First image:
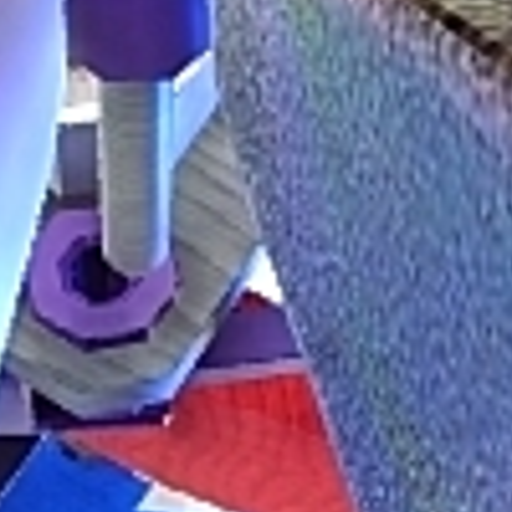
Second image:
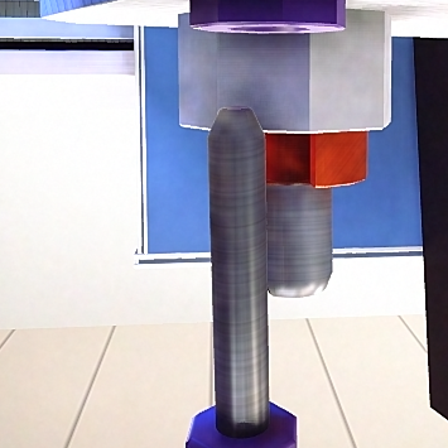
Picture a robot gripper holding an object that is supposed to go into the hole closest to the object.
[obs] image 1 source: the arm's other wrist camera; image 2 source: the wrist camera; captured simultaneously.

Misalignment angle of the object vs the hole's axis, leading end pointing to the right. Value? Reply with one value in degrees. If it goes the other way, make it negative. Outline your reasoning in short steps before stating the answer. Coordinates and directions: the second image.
Leading end at (235, 107)
30 mm back along its center line: (240, 341)
If it were straight, that would be at (237, 350)
The difference has a component of 3.3 px to the right
At about 8.02 px/mm, that's 3.3 / 8.02 = 0.4 mm
Its back end leans asin(0.4 / 30) = 1° that way, so its leading end points to the left
So: -1
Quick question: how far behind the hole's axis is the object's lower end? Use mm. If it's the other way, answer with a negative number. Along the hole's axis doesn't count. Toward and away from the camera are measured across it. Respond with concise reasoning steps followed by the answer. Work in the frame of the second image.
The second image: leading end at (235, 107), hole at (269, 29)
The first image: leading end at (134, 263), hole at (100, 269)
Let g be the gap along the axis, d the offset away from the second image's camera, and s the offset to the right in the second image
s ≈ -4.1 mm
In the second image it looks 9.3 mm out along the axis: 1.0 g + 0.06 d = 9.3
In the first image it looks 0.6 mm out along the axis: 0.41 g + 0.91 d + 0.08 s = 0.6
Solving: g = 9.5 mm, d = -3.3 mm
So: -3.3
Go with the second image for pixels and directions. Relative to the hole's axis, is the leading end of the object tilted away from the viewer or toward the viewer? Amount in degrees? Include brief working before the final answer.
If it were straight, the object would be seen about 93° from end-on
It's seen about 98° from end-on
Its back end leans 98 - 93 = 5° away from the viewer, so its leading end points toward the viewer
So: Toward, 5°
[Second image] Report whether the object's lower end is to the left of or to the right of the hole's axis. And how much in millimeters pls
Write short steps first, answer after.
Leading end at (235, 107), hole at (269, 29)
Gap along the axis ≈ 9.6 mm
Pushed straight in, it lands at (235, 27)
Its miss has a component of 33.9 px to the left
Scale that way ≈ 8.25 px/mm
Offset = 33.9 / 8.25 = 4.1 mm
So: Left, 4.1 mm
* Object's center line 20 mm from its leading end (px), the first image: (135, 164)
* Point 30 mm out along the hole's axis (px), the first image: (97, 147)
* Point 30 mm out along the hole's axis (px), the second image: (269, 266)
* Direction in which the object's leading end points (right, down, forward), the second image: [0.00, -0.99, -0.17]
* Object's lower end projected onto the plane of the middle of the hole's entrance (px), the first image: (133, 295)
